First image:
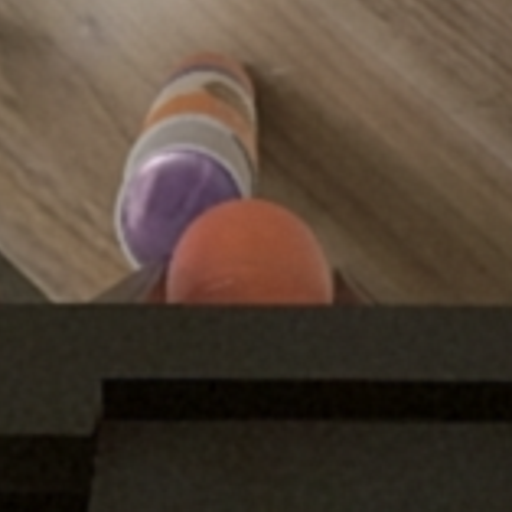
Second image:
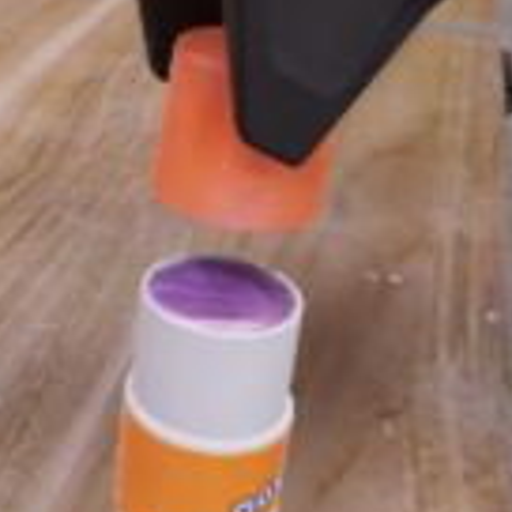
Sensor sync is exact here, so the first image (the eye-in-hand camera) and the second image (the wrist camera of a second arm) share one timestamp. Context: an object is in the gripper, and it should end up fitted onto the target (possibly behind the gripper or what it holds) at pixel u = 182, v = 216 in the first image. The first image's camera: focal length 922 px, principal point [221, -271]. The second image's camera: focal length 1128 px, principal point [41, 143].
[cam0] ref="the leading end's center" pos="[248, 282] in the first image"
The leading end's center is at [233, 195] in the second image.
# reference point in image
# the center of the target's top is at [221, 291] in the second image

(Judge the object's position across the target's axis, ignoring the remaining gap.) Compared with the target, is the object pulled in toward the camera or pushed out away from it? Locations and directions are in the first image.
Pushed out
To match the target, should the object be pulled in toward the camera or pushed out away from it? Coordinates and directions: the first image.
Pulled in
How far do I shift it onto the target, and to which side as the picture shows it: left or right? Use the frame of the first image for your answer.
13 mm to the left
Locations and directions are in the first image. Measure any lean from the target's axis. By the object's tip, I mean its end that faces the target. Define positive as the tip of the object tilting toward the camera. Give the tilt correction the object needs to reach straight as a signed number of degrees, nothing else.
-4.3
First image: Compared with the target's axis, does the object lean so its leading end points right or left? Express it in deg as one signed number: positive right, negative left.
-1.4
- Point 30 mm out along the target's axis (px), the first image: [168, 284]
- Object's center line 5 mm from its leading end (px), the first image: [249, 297]
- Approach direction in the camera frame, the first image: [0.03, 0.18, 0.98]
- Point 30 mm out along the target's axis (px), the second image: [245, 109]
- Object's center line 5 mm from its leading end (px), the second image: [238, 167]
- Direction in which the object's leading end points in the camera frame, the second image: [-0.12, 0.93, 0.35]
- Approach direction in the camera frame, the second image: [-0.05, 0.92, 0.39]
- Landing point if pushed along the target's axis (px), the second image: [226, 249]
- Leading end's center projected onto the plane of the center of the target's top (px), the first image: [248, 260]
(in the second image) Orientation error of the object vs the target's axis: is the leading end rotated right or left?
Left
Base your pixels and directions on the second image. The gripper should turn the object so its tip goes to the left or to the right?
So the tip goes to the right.
